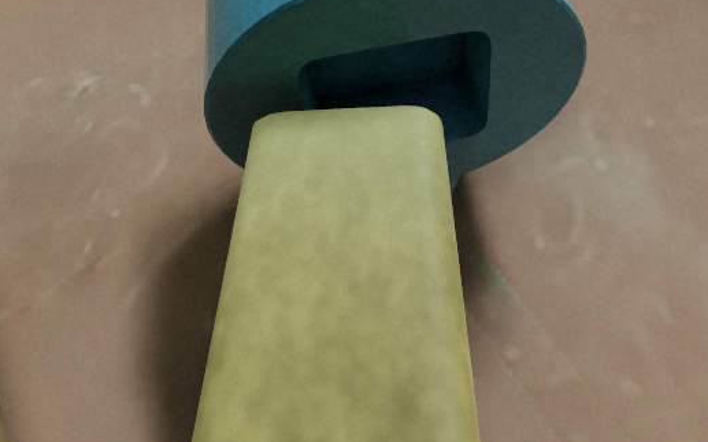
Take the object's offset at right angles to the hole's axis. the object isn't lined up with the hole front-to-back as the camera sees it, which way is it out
back, away from the camera

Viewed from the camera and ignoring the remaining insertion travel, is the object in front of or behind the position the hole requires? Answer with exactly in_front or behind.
behind

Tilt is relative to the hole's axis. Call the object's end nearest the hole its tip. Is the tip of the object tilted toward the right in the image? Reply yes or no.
yes

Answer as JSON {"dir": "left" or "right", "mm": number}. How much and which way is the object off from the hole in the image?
{"dir": "left", "mm": 11.3}

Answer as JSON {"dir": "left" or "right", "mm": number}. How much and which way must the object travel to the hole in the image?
{"dir": "right", "mm": 11.3}

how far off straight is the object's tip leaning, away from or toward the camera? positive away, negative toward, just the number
+3.5°

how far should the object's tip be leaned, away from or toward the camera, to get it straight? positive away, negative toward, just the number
-3.5°

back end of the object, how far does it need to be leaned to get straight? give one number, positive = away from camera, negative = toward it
+3.5°
